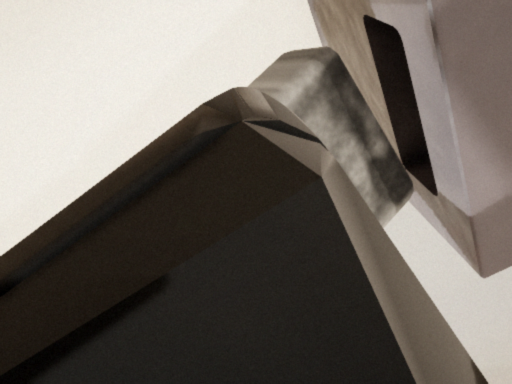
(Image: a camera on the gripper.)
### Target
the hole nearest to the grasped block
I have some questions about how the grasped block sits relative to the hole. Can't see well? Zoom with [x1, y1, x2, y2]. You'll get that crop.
[200, 0, 500, 300]
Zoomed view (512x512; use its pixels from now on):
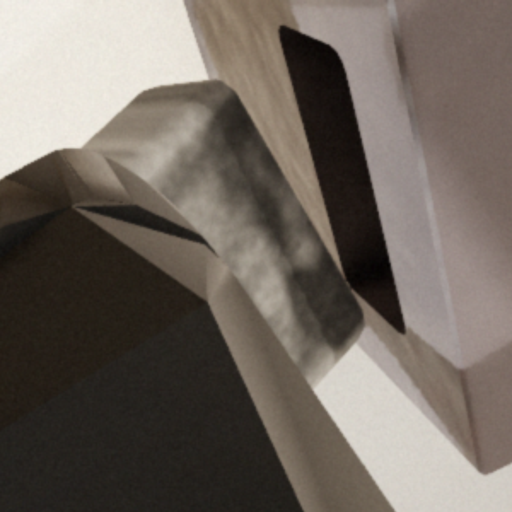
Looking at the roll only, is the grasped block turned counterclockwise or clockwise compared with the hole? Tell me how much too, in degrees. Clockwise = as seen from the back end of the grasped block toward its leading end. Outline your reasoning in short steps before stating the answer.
Across its leading end, its midline runs from (190, 76) to (332, 311)
Matched to the hole, that would run from (201, 76) to (321, 308)
So it's rolled about 6° counterclockwise
Answer: counterclockwise, 6°
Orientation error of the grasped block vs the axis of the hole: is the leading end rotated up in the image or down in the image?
up
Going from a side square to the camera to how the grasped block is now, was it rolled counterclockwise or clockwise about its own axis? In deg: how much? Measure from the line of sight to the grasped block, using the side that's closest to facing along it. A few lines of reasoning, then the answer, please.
Across its leading end, its midline runs from (190, 76) to (332, 311)
Square to the camera, that would run from (158, 98) to (377, 310)
So it's rolled about 30° clockwise
Answer: clockwise, 30°
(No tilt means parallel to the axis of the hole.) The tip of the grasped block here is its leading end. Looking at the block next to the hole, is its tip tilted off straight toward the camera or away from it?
Its tip is tilted off away from the camera.
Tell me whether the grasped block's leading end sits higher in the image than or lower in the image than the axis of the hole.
higher
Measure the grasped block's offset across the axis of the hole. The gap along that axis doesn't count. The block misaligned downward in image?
No
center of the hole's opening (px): (343, 186)
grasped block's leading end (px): (267, 203)
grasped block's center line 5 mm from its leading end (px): (245, 225)
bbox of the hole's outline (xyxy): [274, 21, 408, 342]
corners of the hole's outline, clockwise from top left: (274, 21), (340, 49), (408, 342), (346, 283)
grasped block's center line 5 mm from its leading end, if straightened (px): (236, 218)
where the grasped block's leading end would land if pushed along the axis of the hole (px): (337, 170)
